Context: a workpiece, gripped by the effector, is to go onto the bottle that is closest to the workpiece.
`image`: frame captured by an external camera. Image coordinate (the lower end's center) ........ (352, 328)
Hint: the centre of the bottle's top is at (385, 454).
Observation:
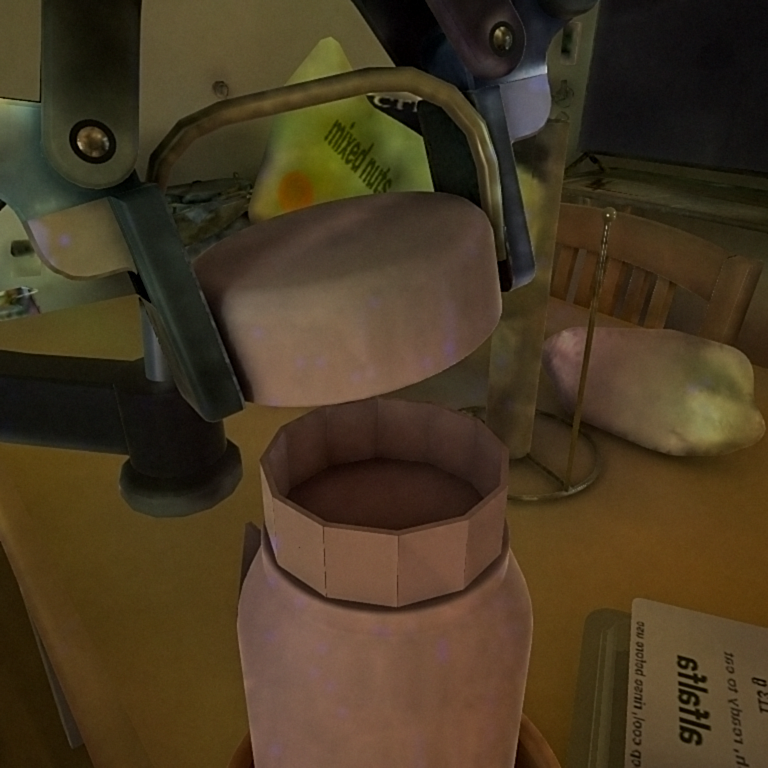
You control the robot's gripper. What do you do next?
Swing the workpiece's top 12 deg to the right and 2 deg further from the camera, pivoting on its lower end. Move the workpiece 0.007 m to the right and 0.004 m nearer to the camera. Then guide it straight on.
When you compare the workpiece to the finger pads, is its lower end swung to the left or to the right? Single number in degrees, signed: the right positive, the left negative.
0
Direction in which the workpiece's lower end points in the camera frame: [0.19, 0.86, 0.48]
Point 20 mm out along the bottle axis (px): (386, 370)
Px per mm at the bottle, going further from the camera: 2.5
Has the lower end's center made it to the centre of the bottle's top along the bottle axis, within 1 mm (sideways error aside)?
No
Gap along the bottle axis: 0.027 m
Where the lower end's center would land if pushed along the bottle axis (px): (354, 444)
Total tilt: 12 deg
